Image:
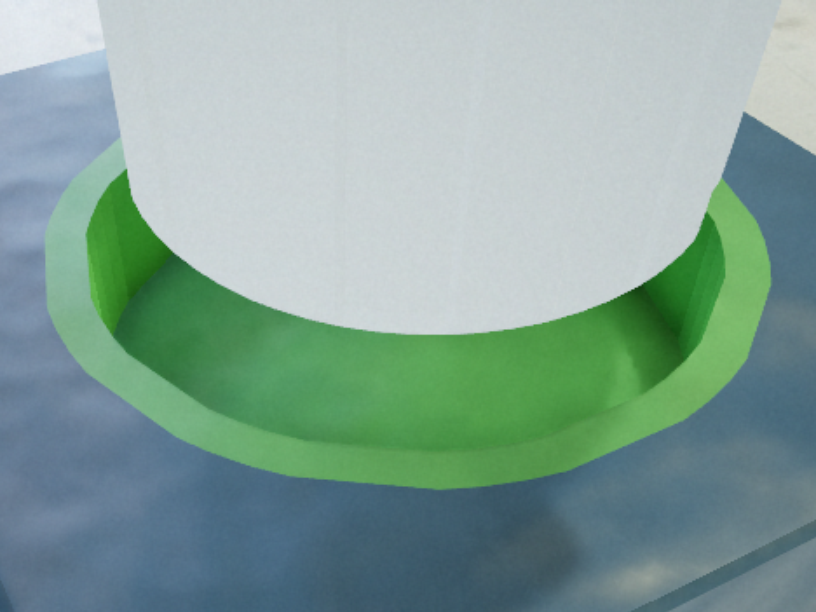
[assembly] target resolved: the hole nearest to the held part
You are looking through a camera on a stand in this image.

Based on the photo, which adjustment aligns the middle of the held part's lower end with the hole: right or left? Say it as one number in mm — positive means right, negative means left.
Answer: -1

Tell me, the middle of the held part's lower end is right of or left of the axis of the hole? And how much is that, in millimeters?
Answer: 1 mm right

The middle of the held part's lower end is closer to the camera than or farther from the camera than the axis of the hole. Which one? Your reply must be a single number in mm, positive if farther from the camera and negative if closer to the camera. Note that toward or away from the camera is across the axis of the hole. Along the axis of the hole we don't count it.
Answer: +8

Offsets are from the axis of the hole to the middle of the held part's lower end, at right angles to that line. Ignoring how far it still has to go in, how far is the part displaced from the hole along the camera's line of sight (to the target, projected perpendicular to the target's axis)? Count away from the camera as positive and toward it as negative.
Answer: +8 mm

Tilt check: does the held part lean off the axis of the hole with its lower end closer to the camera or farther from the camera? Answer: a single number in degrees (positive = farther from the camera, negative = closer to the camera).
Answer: +1

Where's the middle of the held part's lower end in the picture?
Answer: (416, 155)

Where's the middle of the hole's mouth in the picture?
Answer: (399, 227)

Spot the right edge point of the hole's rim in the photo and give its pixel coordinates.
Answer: (721, 240)

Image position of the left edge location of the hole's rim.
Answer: (91, 215)

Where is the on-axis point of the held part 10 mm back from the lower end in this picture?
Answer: (423, 59)

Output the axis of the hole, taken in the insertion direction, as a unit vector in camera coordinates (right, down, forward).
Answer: [0.02, 0.67, 0.74]

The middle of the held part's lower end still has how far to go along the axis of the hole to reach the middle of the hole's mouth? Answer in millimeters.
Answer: 3 mm

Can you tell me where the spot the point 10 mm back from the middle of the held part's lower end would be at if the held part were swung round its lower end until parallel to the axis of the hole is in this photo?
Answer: (422, 59)

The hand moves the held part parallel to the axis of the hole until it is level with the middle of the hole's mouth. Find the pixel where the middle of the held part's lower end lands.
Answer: (414, 182)
